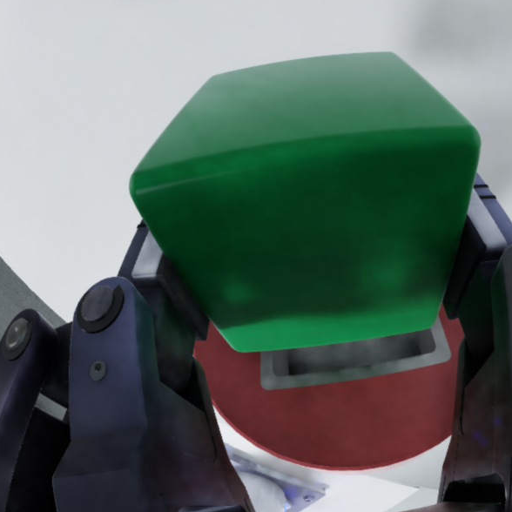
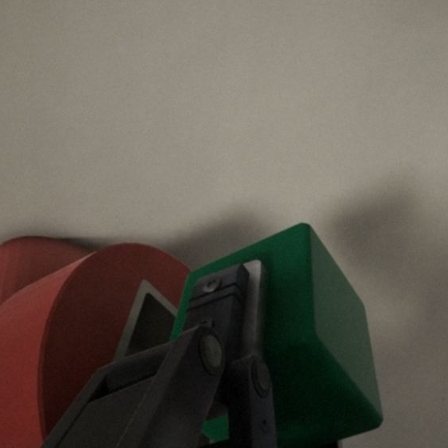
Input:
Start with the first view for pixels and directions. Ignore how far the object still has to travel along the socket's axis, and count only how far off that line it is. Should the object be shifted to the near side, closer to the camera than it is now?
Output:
No
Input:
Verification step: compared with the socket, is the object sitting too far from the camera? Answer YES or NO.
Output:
NO
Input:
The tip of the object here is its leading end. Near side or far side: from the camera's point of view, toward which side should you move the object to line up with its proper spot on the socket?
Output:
Far side
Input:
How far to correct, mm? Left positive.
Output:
-4.0 mm
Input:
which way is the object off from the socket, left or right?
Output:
left
